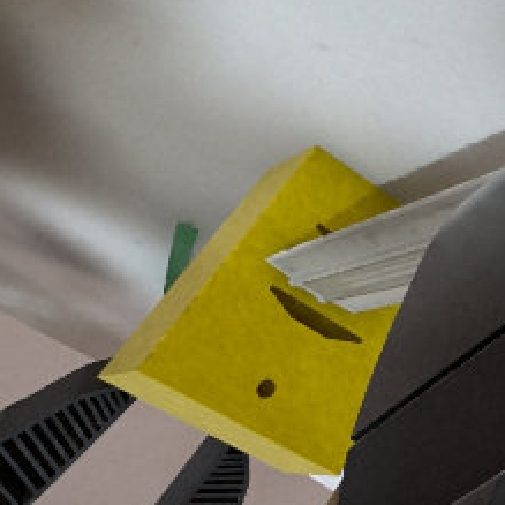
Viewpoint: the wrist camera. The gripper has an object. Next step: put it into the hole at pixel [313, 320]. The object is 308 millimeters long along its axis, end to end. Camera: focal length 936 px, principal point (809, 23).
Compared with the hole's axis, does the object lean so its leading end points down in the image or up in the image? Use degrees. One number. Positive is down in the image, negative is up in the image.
0
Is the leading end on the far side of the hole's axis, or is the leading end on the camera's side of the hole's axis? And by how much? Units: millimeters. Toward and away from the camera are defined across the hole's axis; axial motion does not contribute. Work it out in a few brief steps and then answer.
Leading end at (309, 288), hole at (313, 320)
Gap along the axis ≈ 2.1 mm
Pushed straight in, it lands at (306, 289)
Its miss has a component of 3.6 px towards the camera
Scale that way ≈ 3.47 px/mm
Offset = 3.6 / 3.47 = 1.0 mm
=> 1.0 mm to the camera's side
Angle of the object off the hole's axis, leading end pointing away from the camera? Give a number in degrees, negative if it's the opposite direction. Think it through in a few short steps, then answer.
Leading end at (309, 288)
50 mm back along its center line: (365, 273)
If it were straight, that would be at (376, 271)
The difference has a component of 10.9 px towards the camera
At about 3.73 px/mm, that's 10.9 / 3.73 = 2.9 mm
Its back end leans asin(2.9 / 50) = 3° that way, so its leading end points away from the camera
=> 3
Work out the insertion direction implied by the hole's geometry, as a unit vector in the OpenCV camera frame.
[-0.72, 0.28, 0.64]
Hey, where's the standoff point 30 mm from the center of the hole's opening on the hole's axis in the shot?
(353, 312)
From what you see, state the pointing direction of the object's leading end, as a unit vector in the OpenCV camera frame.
[-0.68, 0.28, 0.68]
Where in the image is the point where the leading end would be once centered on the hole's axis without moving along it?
(316, 319)
